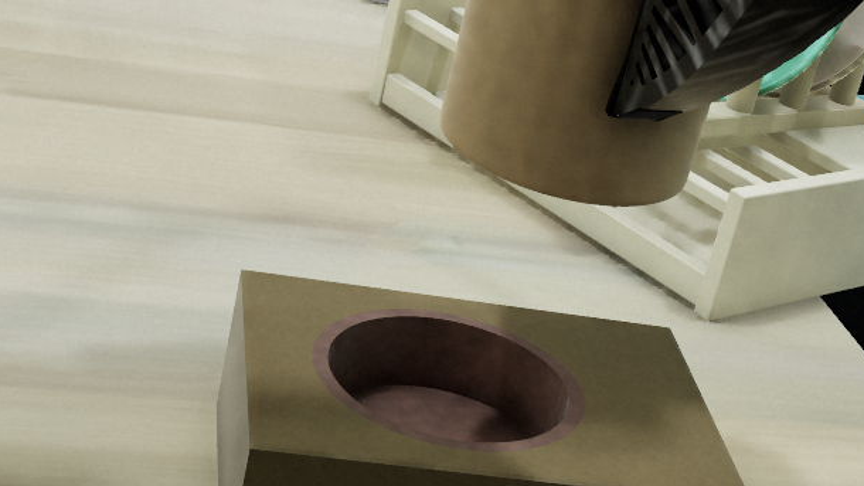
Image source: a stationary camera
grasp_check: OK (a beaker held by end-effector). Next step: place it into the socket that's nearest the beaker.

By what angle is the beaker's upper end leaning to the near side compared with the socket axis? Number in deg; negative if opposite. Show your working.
Bottom at [563, 149]
30 mm back along its center line: [596, 26]
If it were straight, that would be at [594, 24]
The difference has a component of 1.0 px to the near side
At about 1.3 px/mm, that's 1.0 / 1.3 = 0.8 mm
Its upper end leans asin(0.8 / 30) = 2° that way, so its bottom points to the far side
Answer: 2
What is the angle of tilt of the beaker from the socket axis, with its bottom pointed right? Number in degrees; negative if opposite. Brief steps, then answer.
Bottom at [563, 149]
30 mm back along its center line: [596, 26]
If it were straight, that would be at [594, 24]
The difference has a component of 1.8 px right
At about 4.54 px/mm, that's 1.8 / 4.54 = 0.4 mm
Its upper end leans asin(0.4 / 30) = 1° that way, so its bottom points left
Answer: -1
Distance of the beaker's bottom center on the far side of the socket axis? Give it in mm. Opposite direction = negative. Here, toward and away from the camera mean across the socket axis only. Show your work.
Bottom at [563, 149], socket at [449, 376]
Gap along the axis ≈ 61.7 mm
Pushed straight in, it lands at [503, 382]
Its miss has a component of 6.8 px to the far side
Scale that way ≈ 1.94 px/mm
Offset = 6.8 / 1.94 = 3.5 mm
Answer: 3.5
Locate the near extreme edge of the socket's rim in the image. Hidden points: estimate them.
[433, 435]
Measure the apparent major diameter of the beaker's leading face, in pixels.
255 px
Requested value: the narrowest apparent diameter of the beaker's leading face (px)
95 px
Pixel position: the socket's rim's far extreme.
[464, 323]
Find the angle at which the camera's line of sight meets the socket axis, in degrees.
62 degrees
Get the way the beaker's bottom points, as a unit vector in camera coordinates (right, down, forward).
[-0.23, 0.86, 0.45]
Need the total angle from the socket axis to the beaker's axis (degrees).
2 degrees
